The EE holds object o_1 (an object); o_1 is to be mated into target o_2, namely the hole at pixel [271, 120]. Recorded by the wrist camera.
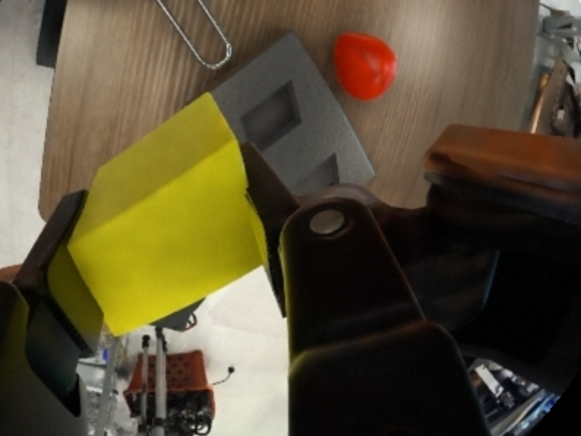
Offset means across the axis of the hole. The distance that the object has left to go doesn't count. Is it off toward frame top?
Yes
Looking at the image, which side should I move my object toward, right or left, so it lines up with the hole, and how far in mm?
Right, 67.1 mm
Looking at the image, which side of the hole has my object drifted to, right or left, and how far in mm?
Left, 67.1 mm
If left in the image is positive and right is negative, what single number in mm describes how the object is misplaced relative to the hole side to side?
+67.1 mm
